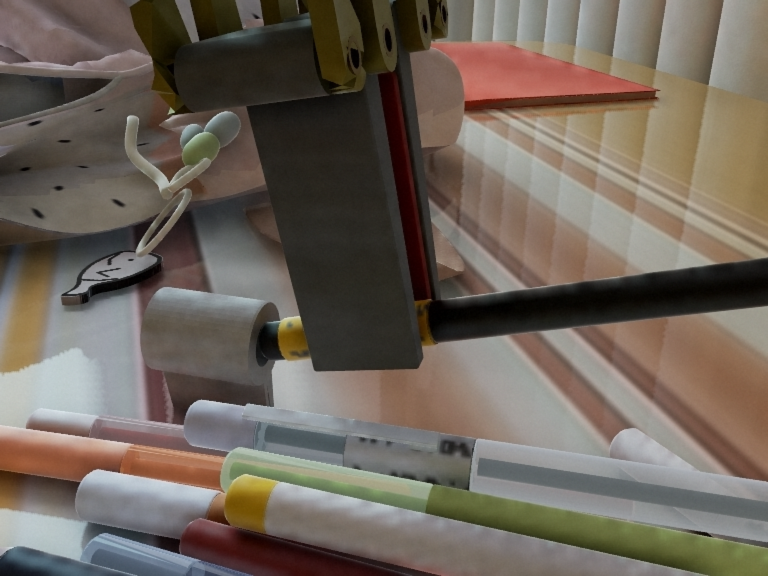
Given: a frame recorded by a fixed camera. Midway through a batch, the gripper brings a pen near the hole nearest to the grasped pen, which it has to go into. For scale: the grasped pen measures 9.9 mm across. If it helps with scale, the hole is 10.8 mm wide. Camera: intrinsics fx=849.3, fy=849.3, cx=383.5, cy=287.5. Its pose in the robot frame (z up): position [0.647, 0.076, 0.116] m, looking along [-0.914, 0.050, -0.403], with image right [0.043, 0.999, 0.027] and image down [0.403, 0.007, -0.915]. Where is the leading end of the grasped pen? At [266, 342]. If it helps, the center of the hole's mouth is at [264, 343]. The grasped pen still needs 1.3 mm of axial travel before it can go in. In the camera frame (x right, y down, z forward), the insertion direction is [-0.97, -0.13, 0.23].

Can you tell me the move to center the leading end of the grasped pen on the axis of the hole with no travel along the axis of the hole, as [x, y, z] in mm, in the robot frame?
[-2.2, 0.7, -1.7]
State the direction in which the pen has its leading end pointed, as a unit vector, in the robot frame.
[-0.29, -0.92, -0.28]
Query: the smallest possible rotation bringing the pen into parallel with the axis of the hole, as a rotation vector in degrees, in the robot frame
[-15, 5, 0]
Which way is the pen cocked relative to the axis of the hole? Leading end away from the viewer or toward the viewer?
away
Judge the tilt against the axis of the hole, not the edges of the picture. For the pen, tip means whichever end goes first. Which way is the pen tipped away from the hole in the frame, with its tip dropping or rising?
dropping
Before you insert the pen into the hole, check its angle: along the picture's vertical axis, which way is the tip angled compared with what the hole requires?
Down
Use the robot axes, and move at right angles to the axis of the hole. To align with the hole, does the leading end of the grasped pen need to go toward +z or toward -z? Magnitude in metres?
-z, 0.0017 m
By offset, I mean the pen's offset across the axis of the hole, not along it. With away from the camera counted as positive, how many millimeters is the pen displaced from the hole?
-2.9 mm
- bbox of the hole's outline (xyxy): [255, 321, 273, 366]
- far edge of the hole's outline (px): [272, 345]
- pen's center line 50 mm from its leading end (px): [477, 316]
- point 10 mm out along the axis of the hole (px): [305, 350]
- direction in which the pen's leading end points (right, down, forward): [-0.94, 0.13, 0.33]
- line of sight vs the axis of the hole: 70 deg
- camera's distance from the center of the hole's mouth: 20.1 cm
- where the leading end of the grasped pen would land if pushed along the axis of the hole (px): [260, 341]
